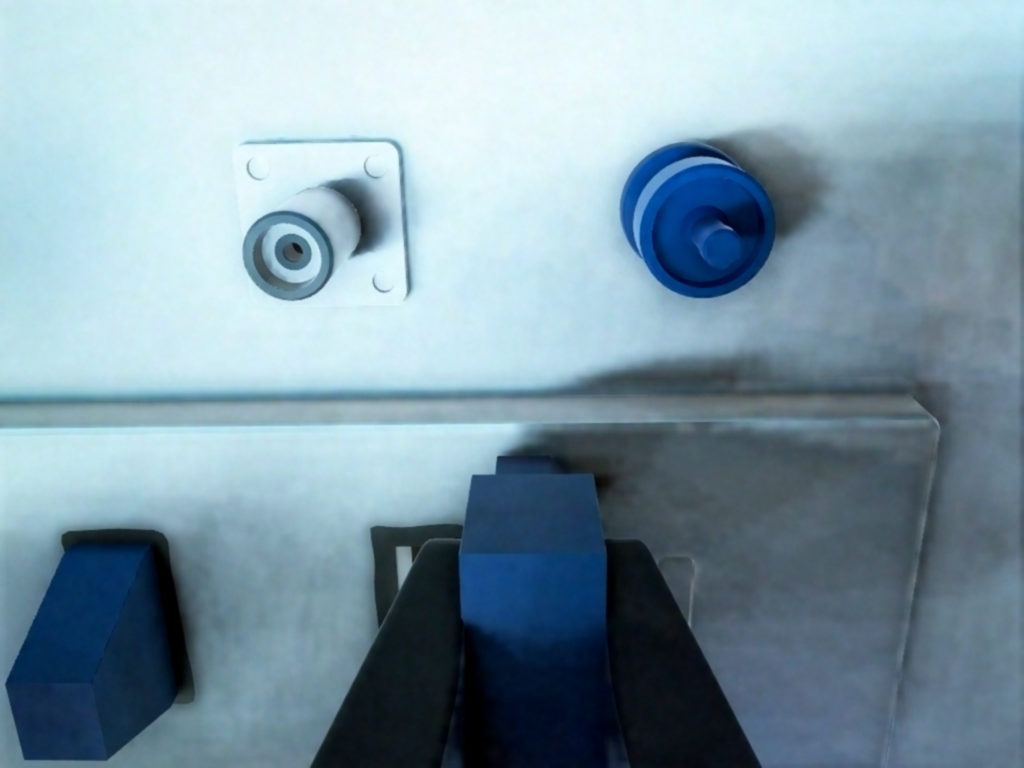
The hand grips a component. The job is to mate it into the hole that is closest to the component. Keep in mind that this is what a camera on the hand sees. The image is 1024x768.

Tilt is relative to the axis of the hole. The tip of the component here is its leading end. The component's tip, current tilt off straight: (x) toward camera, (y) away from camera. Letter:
y

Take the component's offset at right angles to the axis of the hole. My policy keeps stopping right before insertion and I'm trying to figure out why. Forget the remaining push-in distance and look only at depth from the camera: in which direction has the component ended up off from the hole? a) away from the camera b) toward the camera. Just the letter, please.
b

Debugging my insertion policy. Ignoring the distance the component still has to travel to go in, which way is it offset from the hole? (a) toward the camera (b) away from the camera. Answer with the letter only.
a

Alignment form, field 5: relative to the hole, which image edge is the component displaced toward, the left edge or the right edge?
Right edge
